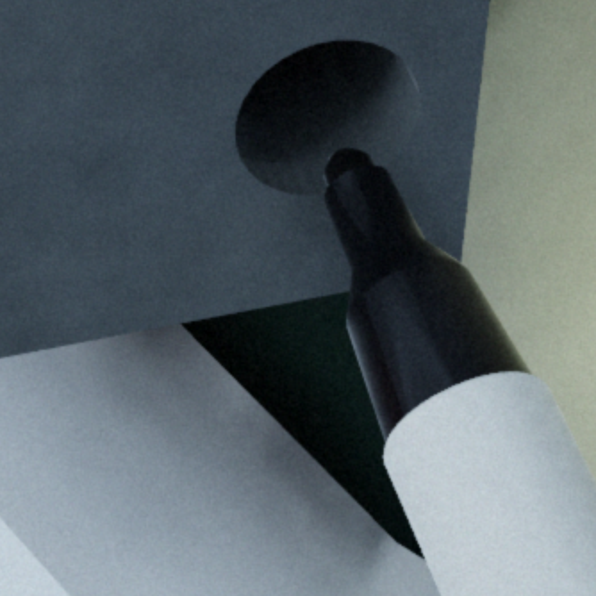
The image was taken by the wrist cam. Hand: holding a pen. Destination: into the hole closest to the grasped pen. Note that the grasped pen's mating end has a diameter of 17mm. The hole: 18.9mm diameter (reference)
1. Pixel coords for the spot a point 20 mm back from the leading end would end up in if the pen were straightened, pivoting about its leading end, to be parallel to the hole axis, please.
[404, 294]
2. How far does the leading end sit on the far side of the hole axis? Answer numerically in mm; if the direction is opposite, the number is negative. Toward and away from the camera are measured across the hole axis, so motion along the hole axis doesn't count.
+4
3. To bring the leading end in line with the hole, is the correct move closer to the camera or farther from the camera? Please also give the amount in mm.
4 mm closer
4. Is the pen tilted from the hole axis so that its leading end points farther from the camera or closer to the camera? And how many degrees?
11° closer
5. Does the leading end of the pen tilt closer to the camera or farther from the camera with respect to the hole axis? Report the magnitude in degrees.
11° closer
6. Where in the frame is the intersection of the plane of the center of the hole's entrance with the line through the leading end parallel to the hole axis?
[338, 147]
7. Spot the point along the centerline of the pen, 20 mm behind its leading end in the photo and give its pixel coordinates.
[415, 314]
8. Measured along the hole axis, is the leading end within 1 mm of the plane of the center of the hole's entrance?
Yes
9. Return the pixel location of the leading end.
[340, 153]
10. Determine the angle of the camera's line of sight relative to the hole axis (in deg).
43
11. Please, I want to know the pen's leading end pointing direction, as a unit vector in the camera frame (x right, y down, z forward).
[-0.39, -0.86, 0.33]
